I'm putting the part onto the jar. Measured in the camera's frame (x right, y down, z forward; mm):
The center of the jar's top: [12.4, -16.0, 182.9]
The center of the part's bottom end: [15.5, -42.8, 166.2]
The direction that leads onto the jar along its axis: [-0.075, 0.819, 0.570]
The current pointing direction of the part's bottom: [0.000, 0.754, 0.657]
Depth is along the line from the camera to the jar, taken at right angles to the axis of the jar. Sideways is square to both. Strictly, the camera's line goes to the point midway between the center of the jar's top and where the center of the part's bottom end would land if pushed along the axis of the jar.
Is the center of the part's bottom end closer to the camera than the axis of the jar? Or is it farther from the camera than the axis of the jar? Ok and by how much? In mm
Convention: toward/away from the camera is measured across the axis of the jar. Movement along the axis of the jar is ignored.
1.7 mm farther
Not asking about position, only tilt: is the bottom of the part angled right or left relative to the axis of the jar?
right
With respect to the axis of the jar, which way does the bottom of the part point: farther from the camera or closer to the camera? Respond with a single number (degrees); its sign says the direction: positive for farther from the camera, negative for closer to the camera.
7
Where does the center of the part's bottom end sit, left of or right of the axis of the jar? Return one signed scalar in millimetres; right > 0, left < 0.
0.6
